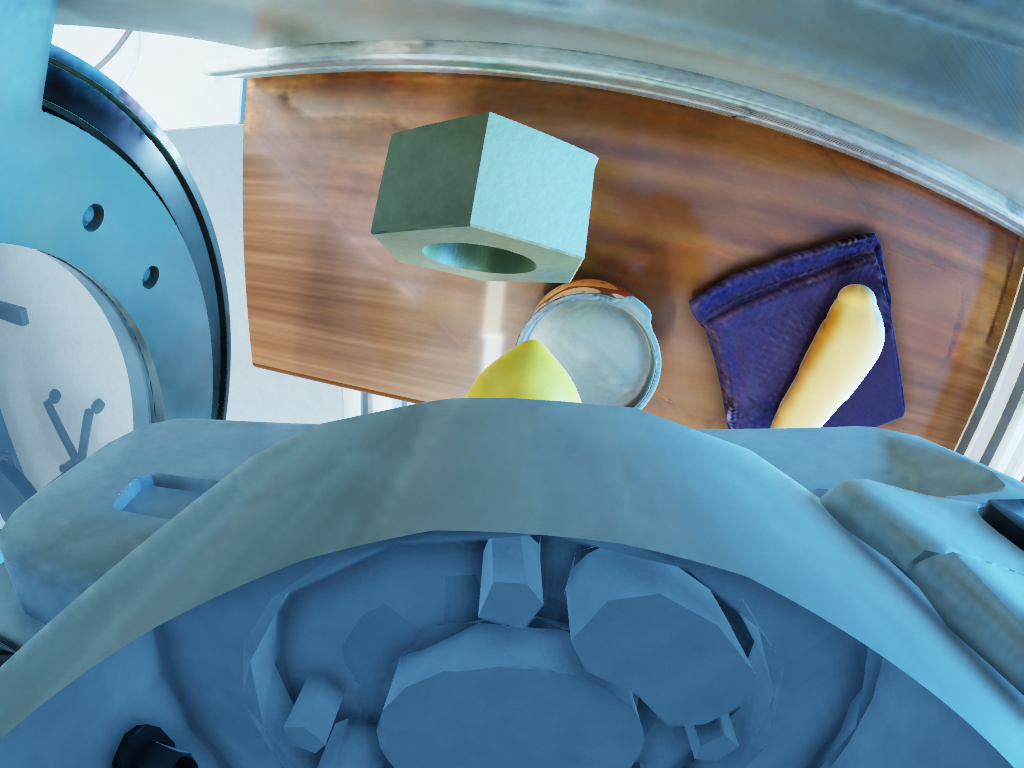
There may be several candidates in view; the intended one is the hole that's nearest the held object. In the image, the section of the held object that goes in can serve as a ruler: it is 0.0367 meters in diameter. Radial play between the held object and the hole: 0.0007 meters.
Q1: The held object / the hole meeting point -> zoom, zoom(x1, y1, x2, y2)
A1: zoom(250, 160, 700, 610)
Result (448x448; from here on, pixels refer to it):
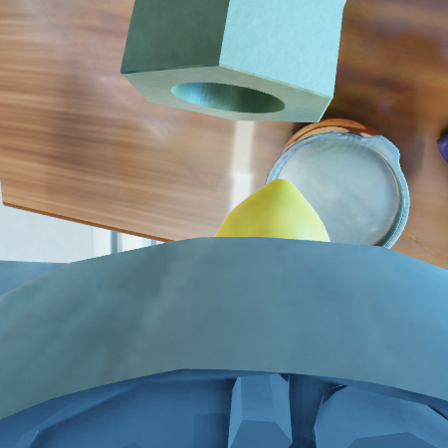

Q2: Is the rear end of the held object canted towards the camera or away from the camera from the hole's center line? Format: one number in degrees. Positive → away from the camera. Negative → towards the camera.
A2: -4

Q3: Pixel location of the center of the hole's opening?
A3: (228, 99)

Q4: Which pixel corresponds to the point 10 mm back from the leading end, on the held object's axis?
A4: (278, 209)

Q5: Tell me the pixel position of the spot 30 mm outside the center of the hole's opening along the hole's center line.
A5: (215, 188)

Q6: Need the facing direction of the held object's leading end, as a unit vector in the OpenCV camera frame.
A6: [0.13, -0.99, 0.07]

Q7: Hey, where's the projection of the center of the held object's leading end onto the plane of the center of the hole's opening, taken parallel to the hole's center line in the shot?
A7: (291, 107)

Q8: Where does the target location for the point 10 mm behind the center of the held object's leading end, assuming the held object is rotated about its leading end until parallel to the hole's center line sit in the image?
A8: (277, 209)
